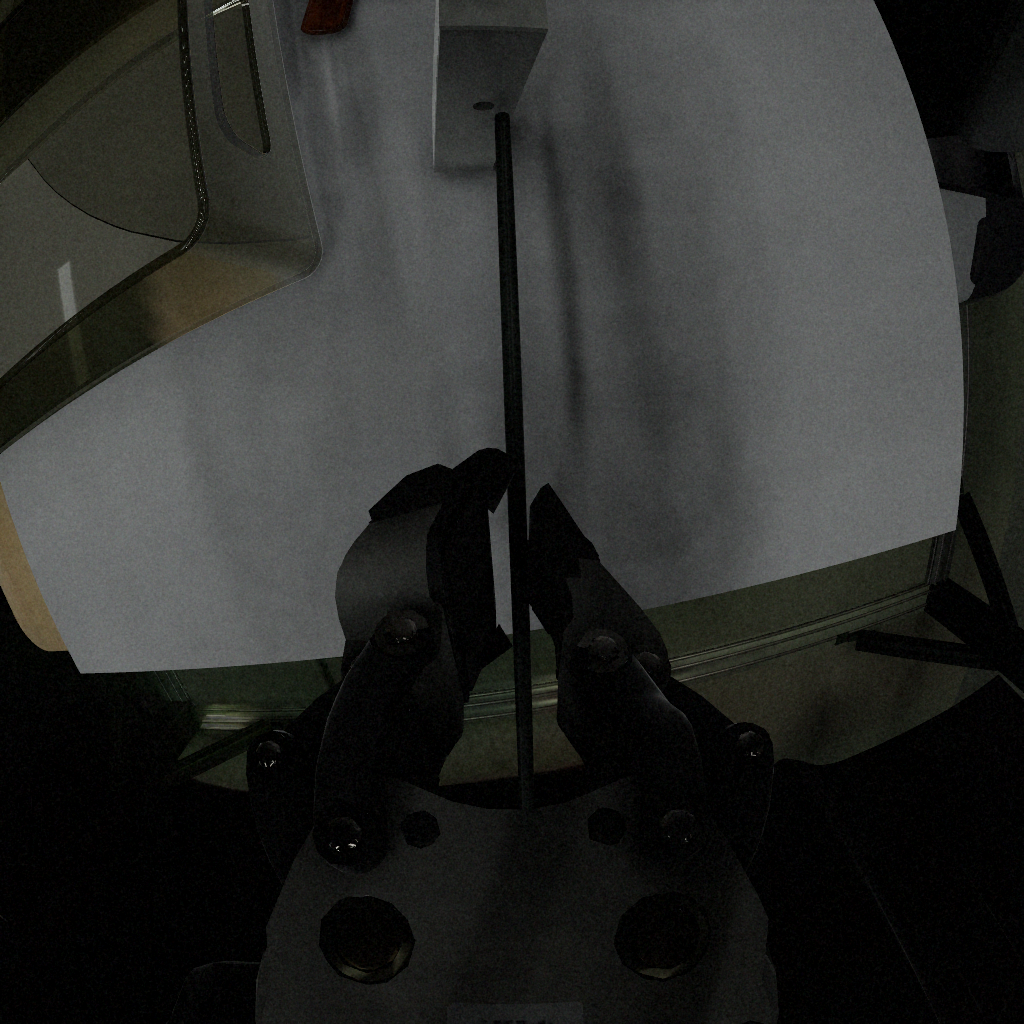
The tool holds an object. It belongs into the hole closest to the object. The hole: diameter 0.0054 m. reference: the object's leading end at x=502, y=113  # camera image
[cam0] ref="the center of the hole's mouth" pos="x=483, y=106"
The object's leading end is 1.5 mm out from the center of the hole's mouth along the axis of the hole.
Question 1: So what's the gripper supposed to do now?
Shift the object 4.5 mm left and 2.1 mm closer to the camera. Then slide it straight in.

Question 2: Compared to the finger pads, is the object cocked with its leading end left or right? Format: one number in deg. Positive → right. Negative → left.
0

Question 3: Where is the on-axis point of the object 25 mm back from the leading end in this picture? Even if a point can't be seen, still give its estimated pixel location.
x=505, y=200

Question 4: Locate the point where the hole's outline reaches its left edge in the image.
x=472, y=106

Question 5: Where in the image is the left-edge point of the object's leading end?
x=494, y=113

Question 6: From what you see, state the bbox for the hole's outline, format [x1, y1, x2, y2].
[472, 101, 494, 110]

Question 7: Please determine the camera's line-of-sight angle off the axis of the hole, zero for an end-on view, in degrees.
63

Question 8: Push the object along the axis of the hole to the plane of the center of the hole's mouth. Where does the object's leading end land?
x=501, y=108

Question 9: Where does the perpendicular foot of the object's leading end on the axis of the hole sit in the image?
x=483, y=110
